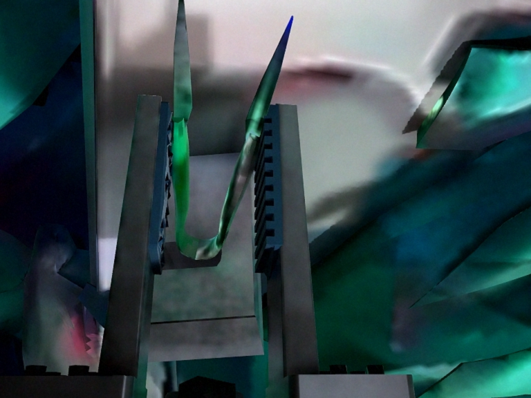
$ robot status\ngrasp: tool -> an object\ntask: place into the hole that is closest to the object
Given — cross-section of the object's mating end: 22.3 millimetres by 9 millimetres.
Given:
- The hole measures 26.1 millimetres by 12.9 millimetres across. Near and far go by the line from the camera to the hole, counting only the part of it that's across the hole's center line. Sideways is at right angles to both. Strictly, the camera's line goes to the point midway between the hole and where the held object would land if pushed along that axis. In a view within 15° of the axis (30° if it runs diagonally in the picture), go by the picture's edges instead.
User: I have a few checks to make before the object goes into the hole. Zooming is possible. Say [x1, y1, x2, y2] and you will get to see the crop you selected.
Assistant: [110, 100, 340, 330]
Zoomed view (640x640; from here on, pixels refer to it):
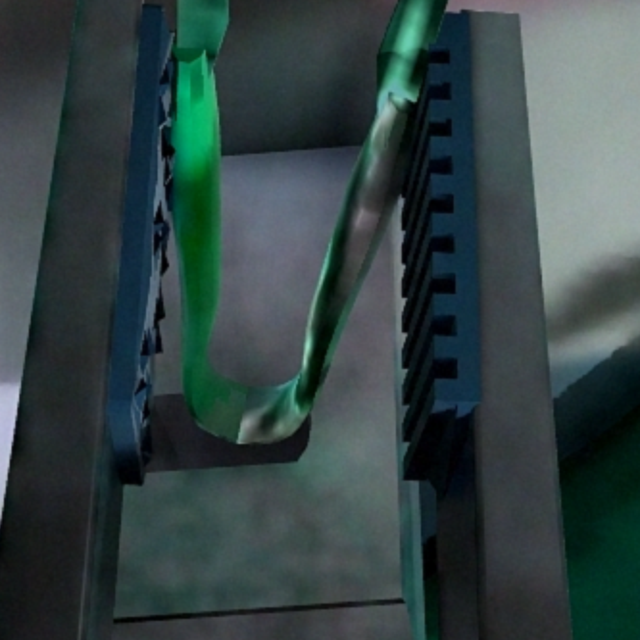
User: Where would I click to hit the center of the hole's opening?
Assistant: [222, 427]
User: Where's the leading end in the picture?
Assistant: [244, 419]
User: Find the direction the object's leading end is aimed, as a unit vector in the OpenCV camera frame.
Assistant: [-0.18, 0.56, 0.81]
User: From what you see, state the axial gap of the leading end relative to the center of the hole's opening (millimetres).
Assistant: 2.3 mm
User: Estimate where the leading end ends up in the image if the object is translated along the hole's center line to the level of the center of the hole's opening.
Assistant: [246, 427]
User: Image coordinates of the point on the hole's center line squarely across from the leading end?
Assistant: [219, 420]
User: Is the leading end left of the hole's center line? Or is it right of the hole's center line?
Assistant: right
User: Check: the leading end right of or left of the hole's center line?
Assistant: right
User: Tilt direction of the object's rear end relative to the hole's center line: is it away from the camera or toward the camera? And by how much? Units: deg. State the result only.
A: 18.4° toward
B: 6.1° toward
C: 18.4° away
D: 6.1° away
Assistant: B
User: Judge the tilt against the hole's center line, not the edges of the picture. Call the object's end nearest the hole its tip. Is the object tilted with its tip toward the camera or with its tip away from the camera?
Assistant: It's tilted 6.1° with its tip away from the camera.
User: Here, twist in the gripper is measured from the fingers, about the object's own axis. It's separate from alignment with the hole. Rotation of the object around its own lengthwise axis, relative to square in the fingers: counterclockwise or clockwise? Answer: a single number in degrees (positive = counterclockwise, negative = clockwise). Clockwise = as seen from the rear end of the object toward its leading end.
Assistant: -7.4
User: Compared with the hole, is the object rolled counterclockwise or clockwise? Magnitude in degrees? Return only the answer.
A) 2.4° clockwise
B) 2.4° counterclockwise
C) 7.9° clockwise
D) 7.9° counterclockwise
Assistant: C
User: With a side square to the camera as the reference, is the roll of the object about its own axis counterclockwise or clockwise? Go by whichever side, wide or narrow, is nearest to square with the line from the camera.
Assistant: clockwise
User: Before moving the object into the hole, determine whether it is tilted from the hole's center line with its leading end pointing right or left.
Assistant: left
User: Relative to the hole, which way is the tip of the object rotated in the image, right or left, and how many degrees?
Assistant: Left, 13.1 degrees
